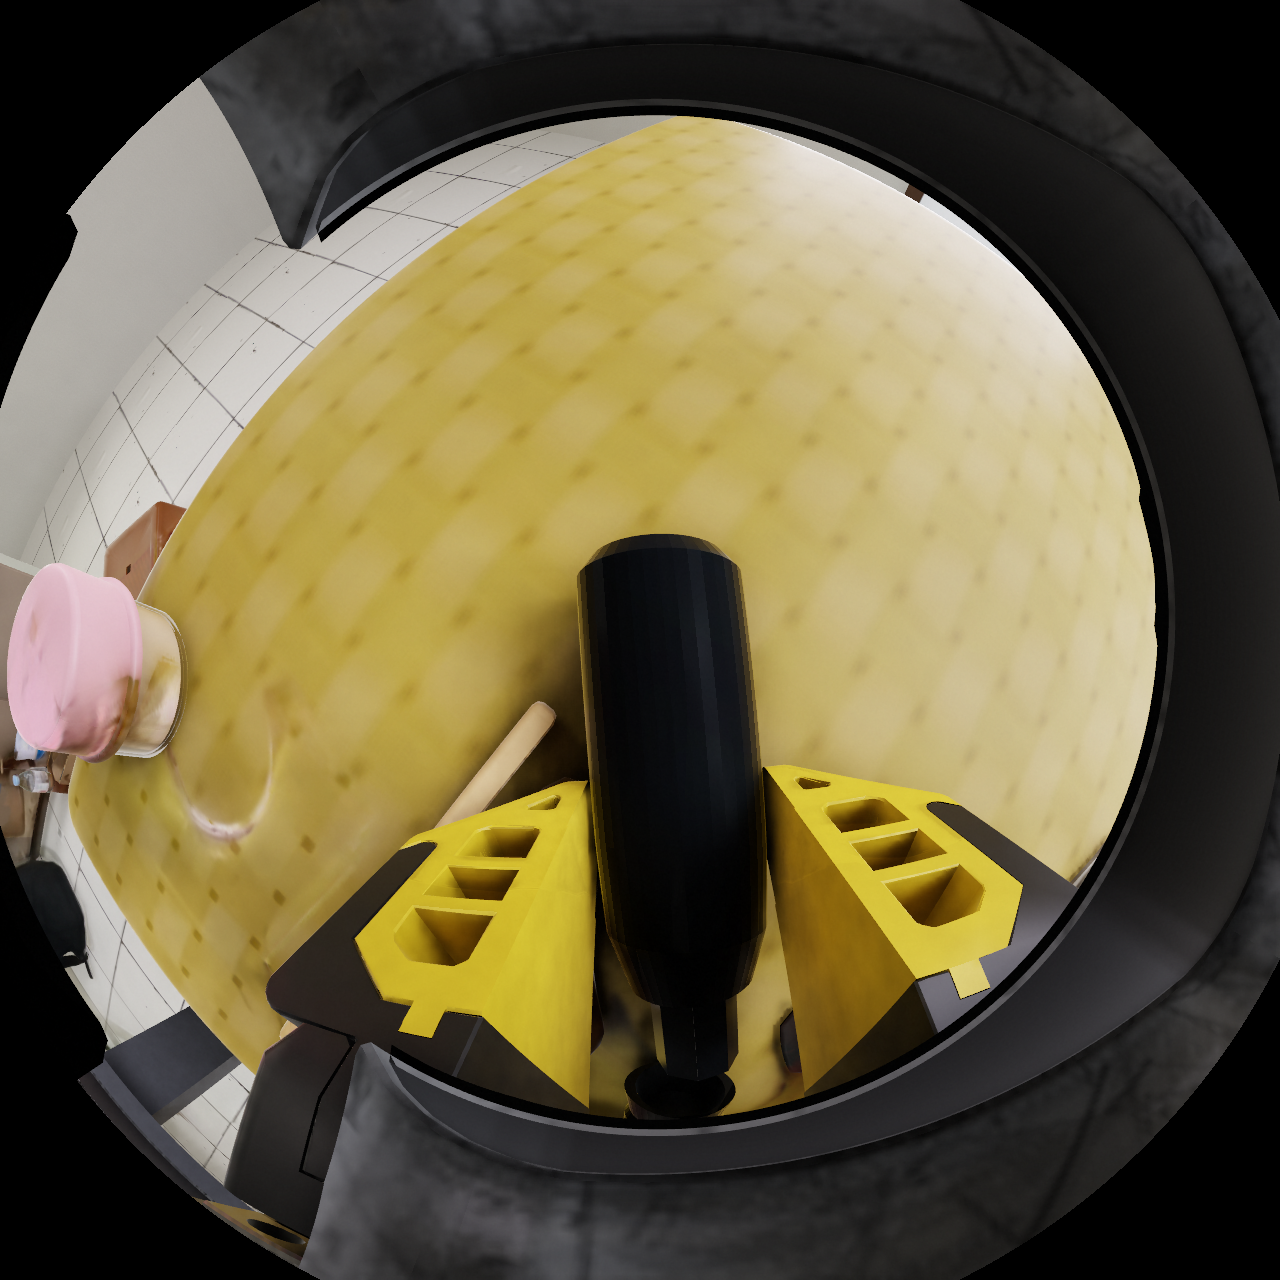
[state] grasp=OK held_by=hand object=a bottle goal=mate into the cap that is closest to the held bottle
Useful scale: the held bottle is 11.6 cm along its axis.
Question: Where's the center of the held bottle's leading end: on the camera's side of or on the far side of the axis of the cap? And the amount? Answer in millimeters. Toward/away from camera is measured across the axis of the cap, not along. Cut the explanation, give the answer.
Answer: 2.4 mm to the far side

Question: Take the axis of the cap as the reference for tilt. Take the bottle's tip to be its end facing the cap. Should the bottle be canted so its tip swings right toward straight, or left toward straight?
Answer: Left

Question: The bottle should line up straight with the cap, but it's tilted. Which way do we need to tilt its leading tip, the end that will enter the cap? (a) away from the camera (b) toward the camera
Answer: b

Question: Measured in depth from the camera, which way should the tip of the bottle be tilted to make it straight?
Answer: Toward the camera

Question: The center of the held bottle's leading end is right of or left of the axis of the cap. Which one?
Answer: right

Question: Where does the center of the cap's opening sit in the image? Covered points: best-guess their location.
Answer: (680, 1087)

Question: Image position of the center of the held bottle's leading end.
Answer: (697, 1056)

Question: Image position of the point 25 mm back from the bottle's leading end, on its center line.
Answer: (692, 973)

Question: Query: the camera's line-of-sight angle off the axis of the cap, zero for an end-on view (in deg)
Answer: 49

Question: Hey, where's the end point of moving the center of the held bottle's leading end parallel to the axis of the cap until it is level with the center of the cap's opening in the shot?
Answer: (691, 1083)
